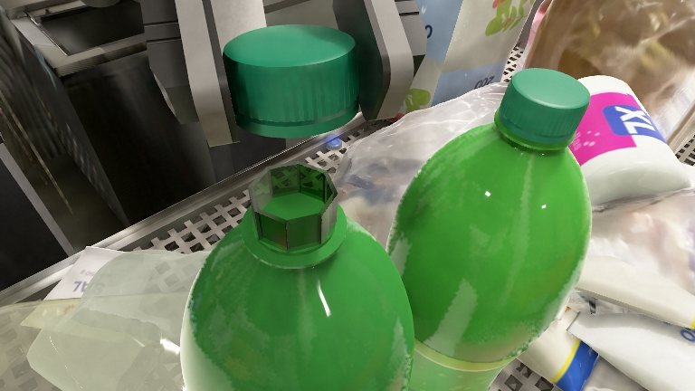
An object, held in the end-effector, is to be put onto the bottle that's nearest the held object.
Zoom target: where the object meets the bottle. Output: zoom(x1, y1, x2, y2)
zoom(170, 30, 430, 290)
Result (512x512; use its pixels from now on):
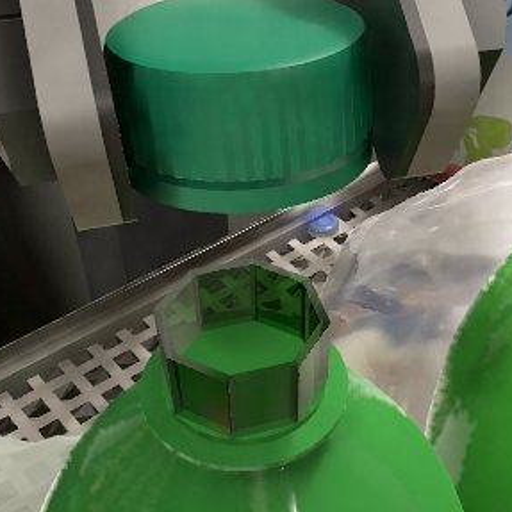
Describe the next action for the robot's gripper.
Tilt the object's back end 2.9° to the right and 9.5° nearer to the camera, pivoting on its leading end. Shift the object 1.9 mm to the left and 2.4 mm nearer to the camera. Then slide it straight on.
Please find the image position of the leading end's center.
(248, 153)
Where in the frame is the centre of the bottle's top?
(242, 316)
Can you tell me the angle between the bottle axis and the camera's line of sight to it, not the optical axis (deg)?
45.1
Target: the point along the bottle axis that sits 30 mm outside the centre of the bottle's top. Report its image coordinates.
(232, 141)
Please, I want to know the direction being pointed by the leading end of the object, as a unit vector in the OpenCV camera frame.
[0.02, 0.80, 0.60]
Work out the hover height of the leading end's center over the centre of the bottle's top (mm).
26.6
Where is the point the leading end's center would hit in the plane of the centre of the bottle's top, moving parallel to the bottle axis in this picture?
(254, 304)
